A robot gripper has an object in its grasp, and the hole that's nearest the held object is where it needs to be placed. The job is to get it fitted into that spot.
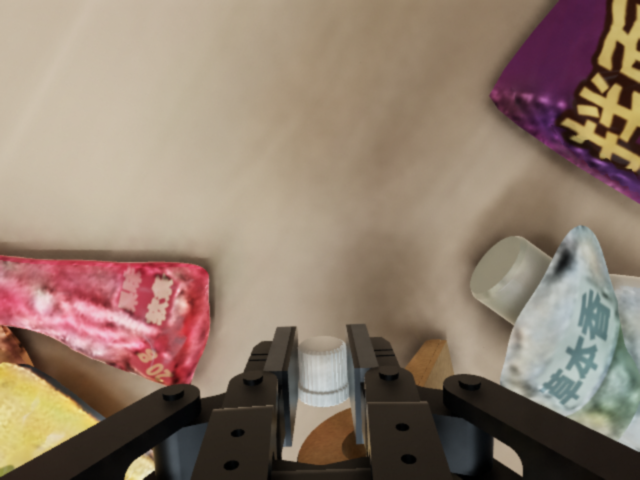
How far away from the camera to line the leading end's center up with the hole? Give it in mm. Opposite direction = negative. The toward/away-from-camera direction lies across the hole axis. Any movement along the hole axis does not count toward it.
+3.0

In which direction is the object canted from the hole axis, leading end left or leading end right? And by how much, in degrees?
12° left

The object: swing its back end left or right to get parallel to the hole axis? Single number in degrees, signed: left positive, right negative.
+12

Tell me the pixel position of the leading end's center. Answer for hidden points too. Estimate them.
(324, 394)

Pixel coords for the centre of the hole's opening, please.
(372, 441)

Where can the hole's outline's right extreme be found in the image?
(402, 433)

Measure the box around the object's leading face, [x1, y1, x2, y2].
[297, 382, 351, 408]

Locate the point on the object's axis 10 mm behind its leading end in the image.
(323, 366)

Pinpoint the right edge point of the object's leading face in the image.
(351, 392)

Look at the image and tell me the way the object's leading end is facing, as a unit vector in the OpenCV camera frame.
[0.04, 0.99, 0.14]

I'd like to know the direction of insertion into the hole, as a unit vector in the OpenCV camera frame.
[0.25, 0.96, 0.14]

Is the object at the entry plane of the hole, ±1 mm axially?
No

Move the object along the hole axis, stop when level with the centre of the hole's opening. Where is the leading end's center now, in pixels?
(340, 456)

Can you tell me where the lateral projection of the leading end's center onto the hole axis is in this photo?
(356, 381)
